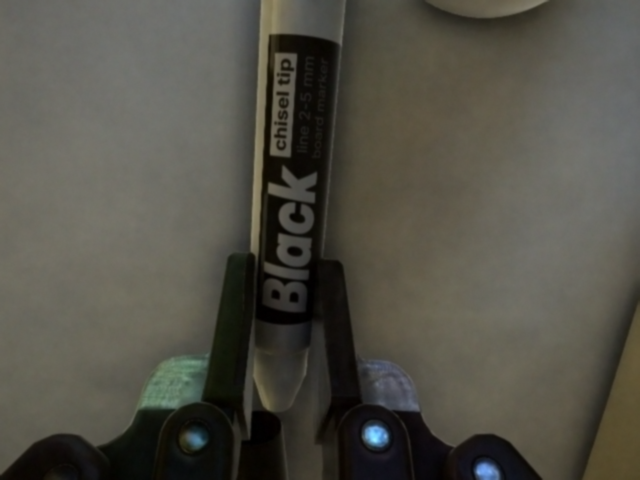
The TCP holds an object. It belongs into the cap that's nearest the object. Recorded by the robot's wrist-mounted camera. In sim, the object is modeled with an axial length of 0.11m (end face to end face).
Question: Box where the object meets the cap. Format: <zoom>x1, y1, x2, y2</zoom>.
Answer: <zoom>160, 220, 420, 480</zoom>
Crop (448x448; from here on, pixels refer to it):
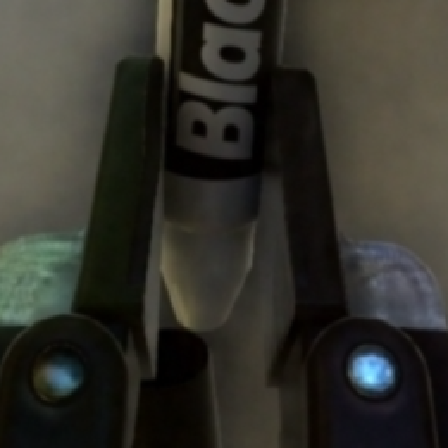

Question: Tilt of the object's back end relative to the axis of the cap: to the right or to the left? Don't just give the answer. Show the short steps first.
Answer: Leading end at (201, 314)
50 mm back along its center line: (221, 10)
If it were straight, that would be at (193, 7)
The difference has a component of 27.8 px to the right
At about 7.05 px/mm, that's 27.8 / 7.05 = 3.9 mm
Its back end leans asin(3.9 / 50) = 4° that way, so its leading end points to the left
Answer: Right

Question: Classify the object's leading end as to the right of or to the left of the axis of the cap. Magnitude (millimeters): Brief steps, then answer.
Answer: Leading end at (201, 314), cap at (163, 357)
Gap along the axis ≈ 9.7 mm
Pushed straight in, it lands at (203, 367)
Its miss has a component of 39.2 px to the right
Scale that way ≈ 6.16 px/mm
Offset = 39.2 / 6.16 = 6.4 mm
Answer: Right, 6.4 mm

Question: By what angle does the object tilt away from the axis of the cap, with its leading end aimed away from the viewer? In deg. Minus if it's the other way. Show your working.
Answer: Leading end at (201, 314)
50 mm back along its center line: (221, 10)
If it were straight, that would be at (193, 7)
The difference has a component of 2.2 px toward the viewer
At about 1.47 px/mm, that's 2.2 / 1.47 = 1.5 mm
Its back end leans asin(1.5 / 50) = 2° that way, so its leading end points away from the viewer
Answer: 2

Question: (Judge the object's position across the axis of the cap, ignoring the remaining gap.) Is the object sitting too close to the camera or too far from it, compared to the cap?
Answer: Too close

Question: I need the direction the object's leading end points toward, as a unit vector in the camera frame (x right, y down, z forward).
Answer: [-0.08, 0.96, 0.26]
